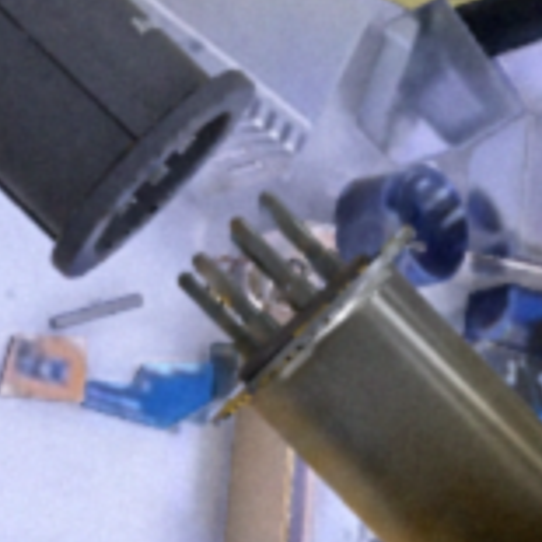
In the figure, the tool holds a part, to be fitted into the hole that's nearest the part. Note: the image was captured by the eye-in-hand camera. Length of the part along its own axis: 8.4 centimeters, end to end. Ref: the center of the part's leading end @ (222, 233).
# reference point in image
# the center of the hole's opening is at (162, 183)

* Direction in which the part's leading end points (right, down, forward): [-0.70, -0.72, -0.04]
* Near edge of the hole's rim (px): (152, 173)
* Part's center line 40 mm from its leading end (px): (490, 510)
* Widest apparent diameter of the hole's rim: 192 px
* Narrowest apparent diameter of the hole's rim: 27 px
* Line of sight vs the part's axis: 86°
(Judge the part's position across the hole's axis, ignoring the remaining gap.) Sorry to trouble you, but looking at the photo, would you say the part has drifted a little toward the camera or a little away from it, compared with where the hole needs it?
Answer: toward
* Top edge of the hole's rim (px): (229, 114)
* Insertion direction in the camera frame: [-0.72, -0.70, -0.01]
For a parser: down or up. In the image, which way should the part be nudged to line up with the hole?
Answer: down
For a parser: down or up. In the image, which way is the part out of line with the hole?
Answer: up
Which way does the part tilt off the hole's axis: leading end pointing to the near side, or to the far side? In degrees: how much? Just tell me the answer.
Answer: Near side, 1°
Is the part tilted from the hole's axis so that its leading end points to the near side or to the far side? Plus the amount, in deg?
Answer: Near side, 1°
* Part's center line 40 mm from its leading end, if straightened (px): (499, 503)
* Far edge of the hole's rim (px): (171, 192)
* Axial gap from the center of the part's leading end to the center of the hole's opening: 9.8 mm
